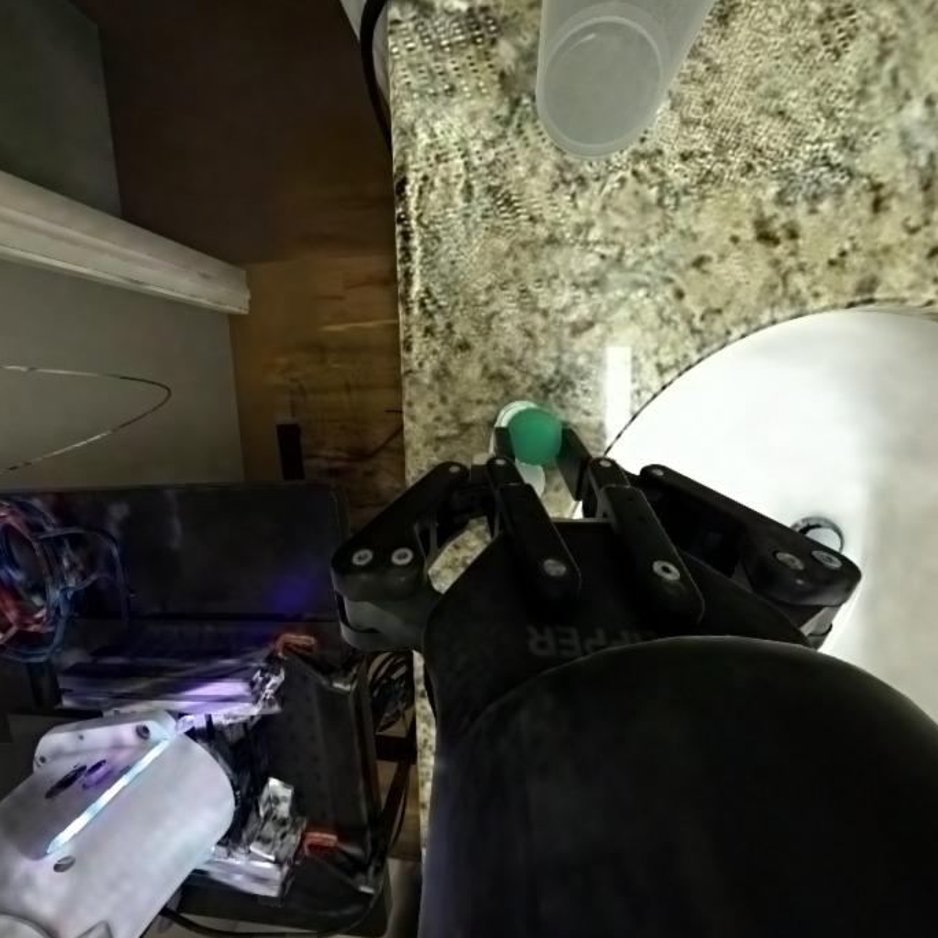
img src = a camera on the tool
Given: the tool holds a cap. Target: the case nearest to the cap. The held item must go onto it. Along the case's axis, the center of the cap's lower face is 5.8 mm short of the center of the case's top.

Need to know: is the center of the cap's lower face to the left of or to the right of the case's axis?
right
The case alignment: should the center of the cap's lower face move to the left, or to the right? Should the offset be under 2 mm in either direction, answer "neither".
left
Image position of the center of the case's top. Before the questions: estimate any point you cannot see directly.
[521, 427]
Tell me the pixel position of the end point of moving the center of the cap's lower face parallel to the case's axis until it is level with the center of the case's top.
[532, 433]
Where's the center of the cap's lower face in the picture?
[532, 435]
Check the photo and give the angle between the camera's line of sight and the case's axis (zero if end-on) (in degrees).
8.6
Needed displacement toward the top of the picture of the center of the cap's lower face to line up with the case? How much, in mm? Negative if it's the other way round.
3.4
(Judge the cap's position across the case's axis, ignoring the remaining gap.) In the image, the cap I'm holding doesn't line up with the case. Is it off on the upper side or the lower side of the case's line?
lower
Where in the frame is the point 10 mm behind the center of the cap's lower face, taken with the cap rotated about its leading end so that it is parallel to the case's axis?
[533, 438]
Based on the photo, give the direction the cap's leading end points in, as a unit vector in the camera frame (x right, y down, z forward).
[0.04, -0.21, 0.98]
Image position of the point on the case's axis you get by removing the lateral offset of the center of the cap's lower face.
[522, 428]
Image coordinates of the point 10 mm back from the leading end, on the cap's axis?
[534, 440]
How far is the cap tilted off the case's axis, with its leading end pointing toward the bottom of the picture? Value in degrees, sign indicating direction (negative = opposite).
-6.0
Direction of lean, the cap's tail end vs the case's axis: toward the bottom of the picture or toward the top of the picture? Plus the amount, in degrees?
6.0° down
